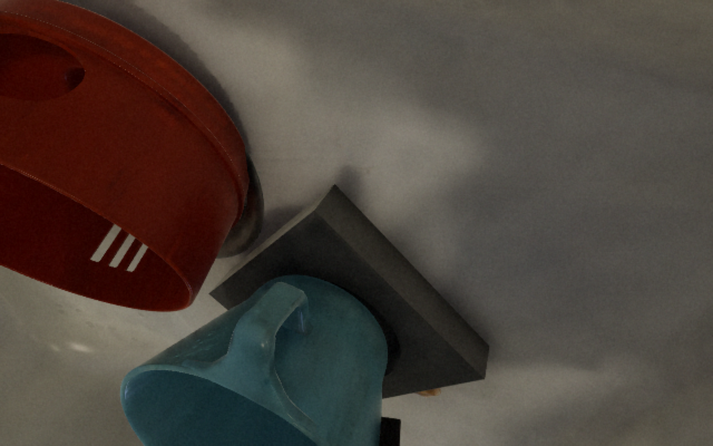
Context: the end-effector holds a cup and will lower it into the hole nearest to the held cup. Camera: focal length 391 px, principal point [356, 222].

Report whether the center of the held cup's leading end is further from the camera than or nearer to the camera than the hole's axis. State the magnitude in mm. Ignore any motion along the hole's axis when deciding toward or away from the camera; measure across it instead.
nearer, 5.0 mm
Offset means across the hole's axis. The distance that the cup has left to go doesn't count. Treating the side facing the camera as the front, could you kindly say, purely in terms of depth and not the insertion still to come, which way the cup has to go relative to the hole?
Toward the back
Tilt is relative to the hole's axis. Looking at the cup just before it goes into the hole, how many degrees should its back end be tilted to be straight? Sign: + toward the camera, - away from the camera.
-6°
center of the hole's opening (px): [328, 332]
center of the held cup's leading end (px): [320, 330]
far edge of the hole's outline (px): [310, 363]
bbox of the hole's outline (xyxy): [262, 275, 400, 379]
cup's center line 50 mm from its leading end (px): [262, 427]
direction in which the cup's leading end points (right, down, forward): [0.35, -0.50, 0.79]
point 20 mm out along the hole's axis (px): [309, 366]
